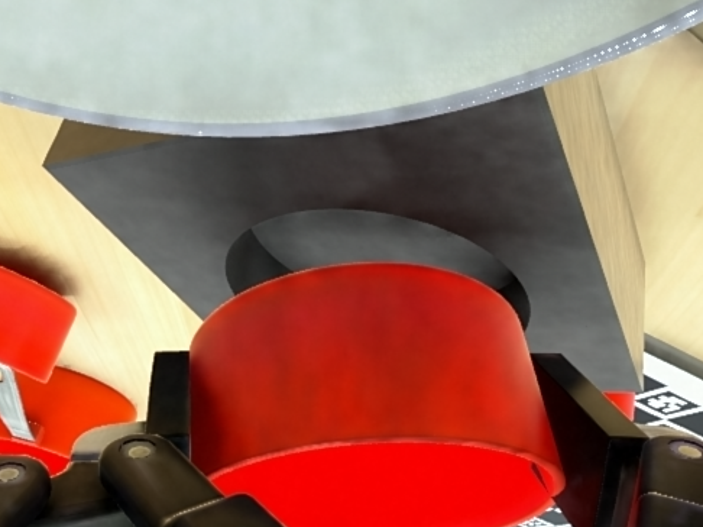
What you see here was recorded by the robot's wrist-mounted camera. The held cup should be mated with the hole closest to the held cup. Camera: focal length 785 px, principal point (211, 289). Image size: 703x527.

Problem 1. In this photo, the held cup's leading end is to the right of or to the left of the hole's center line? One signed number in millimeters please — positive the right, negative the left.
-2.5

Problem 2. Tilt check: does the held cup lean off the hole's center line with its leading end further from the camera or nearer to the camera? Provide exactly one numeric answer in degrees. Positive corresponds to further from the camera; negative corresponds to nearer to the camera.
3

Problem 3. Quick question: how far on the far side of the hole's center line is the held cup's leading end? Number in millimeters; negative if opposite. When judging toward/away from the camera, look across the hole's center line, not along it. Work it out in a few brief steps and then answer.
Leading end at (348, 346), hole at (369, 300)
Gap along the axis ≈ 24.8 mm
Pushed straight in, it lands at (368, 252)
Its miss has a component of 46.2 px nearer to the camera
Scale that way ≈ 2.11 px/mm
Offset = 46.2 / 2.11 = 21.9 mm
Answer: -21.9
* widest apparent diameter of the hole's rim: 308 px
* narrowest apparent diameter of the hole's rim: 151 px
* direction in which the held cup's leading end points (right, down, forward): [-0.01, -0.85, 0.53]
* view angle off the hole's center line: 61 degrees
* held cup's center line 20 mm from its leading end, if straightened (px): (330, 431)
